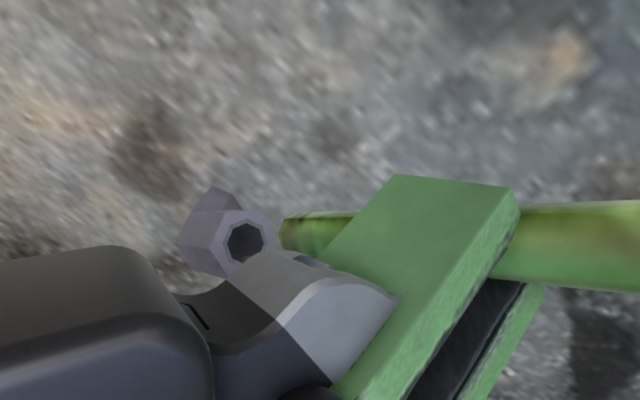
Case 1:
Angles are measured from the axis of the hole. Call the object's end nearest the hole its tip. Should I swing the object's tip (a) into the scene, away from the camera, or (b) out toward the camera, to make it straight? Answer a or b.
a
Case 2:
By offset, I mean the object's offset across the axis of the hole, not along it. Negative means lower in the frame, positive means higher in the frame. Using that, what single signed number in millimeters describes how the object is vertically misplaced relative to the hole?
+3.8 mm
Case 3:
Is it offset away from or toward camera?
Toward
